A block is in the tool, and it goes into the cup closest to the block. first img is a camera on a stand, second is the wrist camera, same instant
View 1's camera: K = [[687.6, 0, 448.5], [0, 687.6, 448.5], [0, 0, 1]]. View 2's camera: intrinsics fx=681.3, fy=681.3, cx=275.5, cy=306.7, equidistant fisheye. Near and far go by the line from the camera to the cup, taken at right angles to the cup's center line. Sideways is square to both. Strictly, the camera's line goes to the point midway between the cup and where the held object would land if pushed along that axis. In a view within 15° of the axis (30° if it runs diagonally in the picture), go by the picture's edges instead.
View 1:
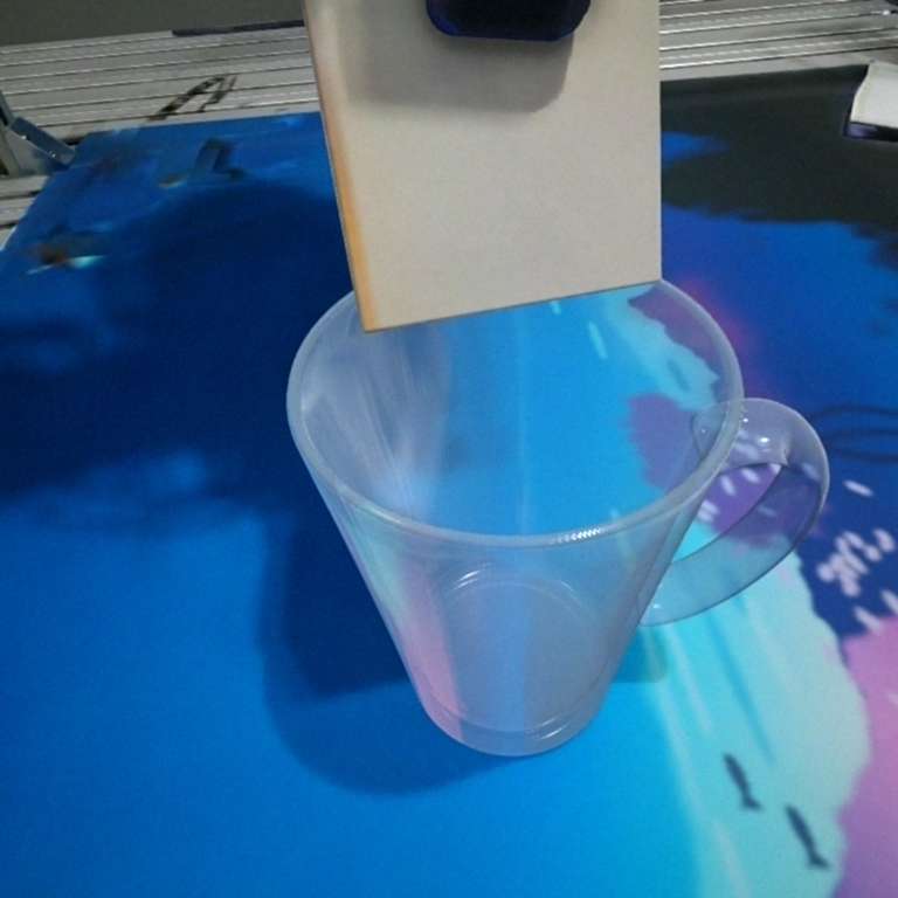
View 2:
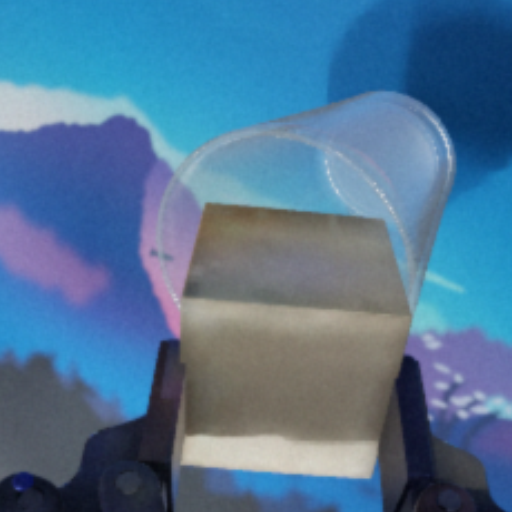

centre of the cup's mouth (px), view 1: (508, 360)
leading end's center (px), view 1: (484, 284)
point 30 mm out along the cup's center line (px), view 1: (508, 224)
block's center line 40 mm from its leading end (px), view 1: (457, 54)
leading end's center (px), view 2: (286, 287)
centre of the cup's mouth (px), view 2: (276, 269)
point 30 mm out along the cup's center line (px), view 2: (232, 313)
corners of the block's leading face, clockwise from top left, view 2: (204, 201), (385, 218), (357, 363), (198, 350)
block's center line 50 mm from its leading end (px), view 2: (286, 397)
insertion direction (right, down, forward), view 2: [0.41, -0.45, 0.79]
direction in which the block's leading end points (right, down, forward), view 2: [0.01, -0.53, 0.85]
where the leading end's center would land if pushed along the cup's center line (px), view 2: (303, 269)
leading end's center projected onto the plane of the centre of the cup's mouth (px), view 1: (485, 336)

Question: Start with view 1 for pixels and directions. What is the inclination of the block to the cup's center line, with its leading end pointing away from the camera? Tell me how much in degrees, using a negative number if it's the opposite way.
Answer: -23

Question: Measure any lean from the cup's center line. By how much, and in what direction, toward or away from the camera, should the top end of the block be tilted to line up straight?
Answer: 23° toward the camera

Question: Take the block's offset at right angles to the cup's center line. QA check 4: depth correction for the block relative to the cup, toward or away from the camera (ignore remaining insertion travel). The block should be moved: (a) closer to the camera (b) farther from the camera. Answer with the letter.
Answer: a

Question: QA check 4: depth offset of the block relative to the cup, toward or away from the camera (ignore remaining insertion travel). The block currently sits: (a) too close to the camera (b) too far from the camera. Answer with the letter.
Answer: b

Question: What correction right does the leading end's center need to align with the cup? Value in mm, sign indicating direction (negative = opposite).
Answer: +4.6

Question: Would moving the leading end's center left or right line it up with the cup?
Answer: right

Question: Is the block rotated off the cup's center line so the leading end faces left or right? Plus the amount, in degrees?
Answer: right, 5 deg
